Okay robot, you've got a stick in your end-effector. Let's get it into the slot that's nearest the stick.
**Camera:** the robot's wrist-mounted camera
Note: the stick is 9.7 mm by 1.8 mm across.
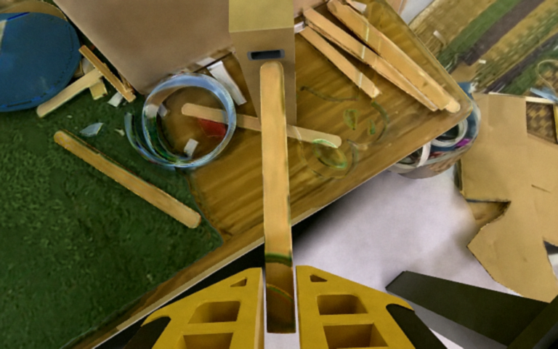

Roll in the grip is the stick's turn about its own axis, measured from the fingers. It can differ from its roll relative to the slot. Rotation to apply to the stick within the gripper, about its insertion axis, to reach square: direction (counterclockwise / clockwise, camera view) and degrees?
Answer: clockwise, 9.3°
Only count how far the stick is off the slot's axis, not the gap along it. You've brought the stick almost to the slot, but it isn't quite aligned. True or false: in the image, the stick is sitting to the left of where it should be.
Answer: False
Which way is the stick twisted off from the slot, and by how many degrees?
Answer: Counterclockwise, 5.8°
